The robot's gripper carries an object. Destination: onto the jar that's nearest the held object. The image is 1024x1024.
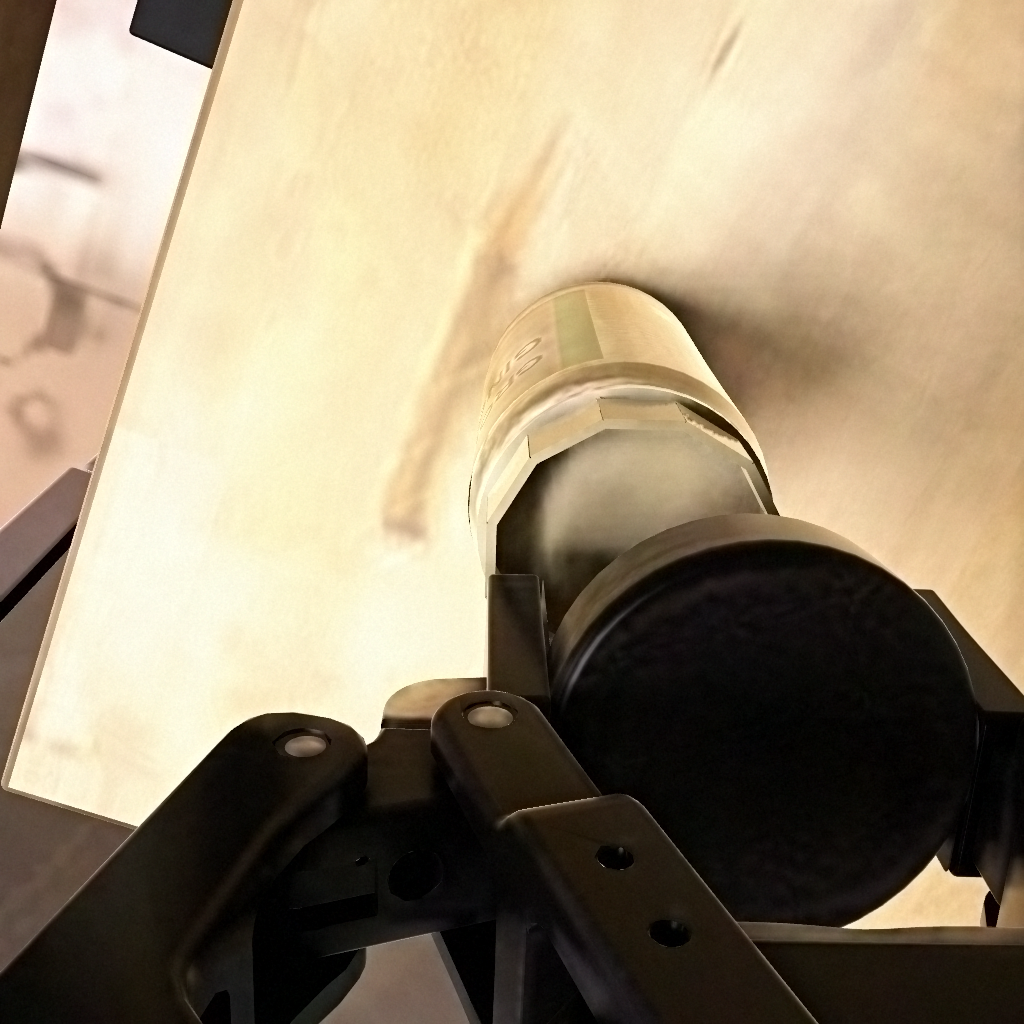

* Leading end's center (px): (735, 705)
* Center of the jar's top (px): (633, 564)
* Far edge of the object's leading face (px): (793, 875)
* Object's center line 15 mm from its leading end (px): (763, 755)
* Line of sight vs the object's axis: 24 degrees
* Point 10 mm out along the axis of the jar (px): (642, 592)
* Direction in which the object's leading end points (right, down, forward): [-0.02, -0.21, 0.98]
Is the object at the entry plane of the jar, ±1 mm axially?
No
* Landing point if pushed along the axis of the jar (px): (702, 617)
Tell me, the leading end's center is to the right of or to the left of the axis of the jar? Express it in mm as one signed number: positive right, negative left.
6.7
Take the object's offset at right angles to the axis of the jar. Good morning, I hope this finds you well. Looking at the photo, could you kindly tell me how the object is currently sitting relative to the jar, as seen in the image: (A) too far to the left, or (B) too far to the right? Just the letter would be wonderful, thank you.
B
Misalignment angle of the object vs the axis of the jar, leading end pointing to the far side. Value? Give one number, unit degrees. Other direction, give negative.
7
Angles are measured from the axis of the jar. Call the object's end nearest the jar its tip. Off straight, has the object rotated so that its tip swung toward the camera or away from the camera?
Away from the camera
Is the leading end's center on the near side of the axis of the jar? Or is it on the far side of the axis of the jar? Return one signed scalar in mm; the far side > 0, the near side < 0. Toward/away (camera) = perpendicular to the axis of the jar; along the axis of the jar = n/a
11.2
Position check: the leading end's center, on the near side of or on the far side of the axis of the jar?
Far side
